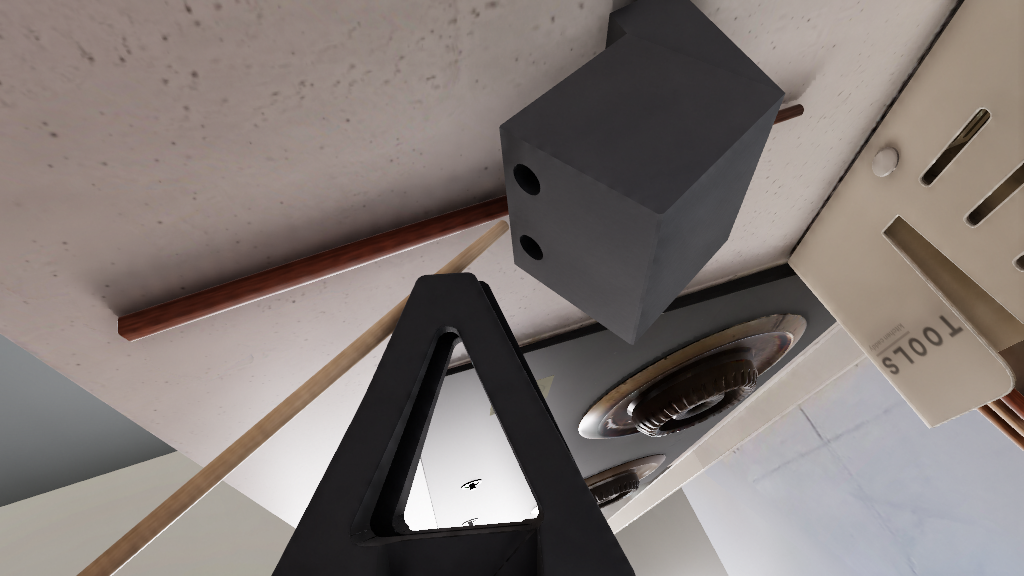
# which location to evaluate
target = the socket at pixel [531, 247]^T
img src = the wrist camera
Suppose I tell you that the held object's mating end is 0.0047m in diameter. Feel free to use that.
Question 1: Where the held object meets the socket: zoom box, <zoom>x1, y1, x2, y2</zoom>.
<zoom>450, 130, 600, 280</zoom>
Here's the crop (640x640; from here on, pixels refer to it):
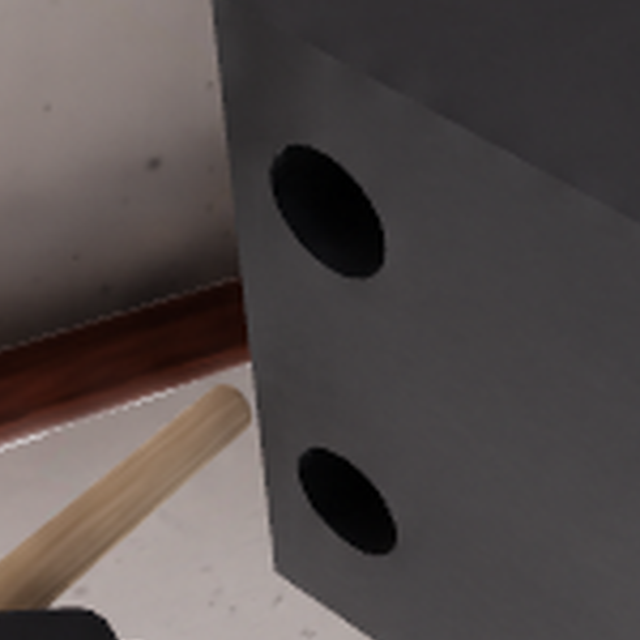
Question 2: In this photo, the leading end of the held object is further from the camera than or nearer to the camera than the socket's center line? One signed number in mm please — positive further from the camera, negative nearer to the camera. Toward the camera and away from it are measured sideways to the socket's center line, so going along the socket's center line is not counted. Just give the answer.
-6.8
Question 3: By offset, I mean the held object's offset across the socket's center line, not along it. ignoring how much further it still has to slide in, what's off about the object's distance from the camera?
it's too close
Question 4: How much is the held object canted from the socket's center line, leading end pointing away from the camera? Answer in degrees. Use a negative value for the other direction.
-8
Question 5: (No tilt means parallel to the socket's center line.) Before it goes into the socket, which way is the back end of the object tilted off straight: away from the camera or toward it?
The back end is tilted 8° away from the camera.
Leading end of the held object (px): (239, 399)
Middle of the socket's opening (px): (346, 502)
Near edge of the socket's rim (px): (371, 482)
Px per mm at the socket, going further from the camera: 6.8
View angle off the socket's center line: 63°
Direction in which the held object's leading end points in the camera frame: [0.72, -0.65, 0.25]
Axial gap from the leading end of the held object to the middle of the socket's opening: 4.6 mm
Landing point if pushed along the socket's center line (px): (289, 358)
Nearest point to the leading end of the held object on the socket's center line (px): (300, 542)
